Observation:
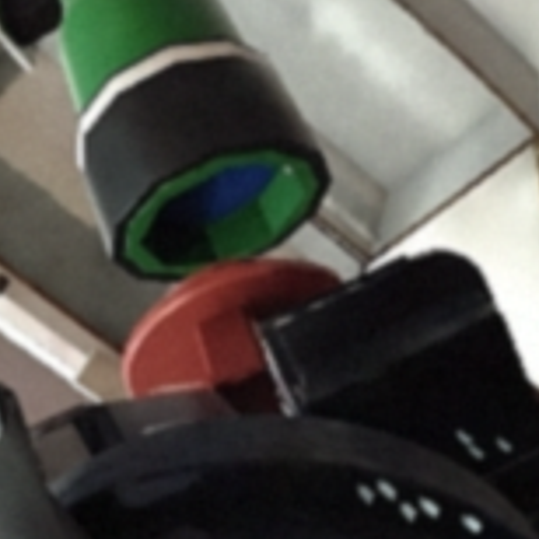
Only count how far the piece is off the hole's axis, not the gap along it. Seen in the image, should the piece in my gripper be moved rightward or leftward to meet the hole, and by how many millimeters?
Rightward, 7.3 mm

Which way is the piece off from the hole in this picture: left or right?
left

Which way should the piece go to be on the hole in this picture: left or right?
right

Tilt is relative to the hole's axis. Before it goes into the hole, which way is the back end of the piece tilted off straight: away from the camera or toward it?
The back end is tilted 17° toward the camera.

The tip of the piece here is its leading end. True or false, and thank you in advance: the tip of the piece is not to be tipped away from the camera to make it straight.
True

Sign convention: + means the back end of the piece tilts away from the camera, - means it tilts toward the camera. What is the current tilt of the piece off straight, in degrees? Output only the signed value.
-17

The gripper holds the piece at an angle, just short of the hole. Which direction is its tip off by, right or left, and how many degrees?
Right, 2 degrees
